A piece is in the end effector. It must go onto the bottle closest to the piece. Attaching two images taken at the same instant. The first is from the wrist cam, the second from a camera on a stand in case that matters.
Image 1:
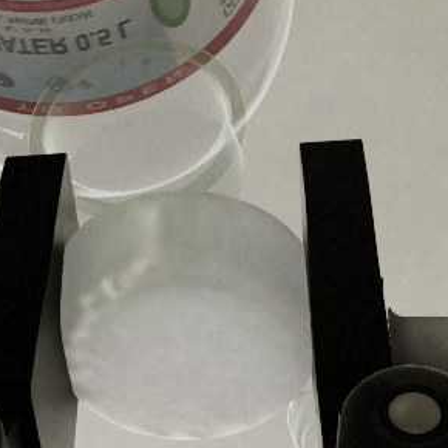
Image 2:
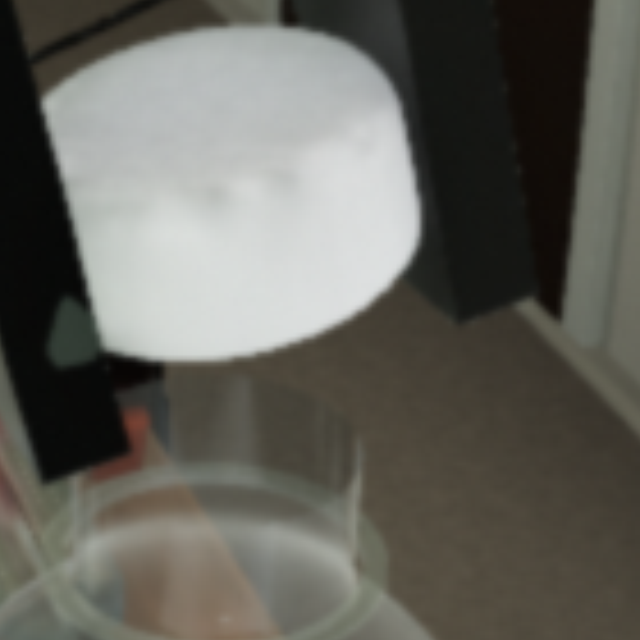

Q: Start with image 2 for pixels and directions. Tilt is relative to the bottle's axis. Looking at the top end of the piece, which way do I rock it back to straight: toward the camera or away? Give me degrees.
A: Away from the camera, 7°
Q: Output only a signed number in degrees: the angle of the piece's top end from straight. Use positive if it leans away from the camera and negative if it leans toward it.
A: -7
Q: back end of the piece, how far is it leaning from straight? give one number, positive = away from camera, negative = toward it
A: -7°
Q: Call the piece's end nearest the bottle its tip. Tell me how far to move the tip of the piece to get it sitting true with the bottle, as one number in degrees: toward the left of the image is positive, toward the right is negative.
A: 11°
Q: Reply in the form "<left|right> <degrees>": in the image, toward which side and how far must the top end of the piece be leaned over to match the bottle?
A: right 11
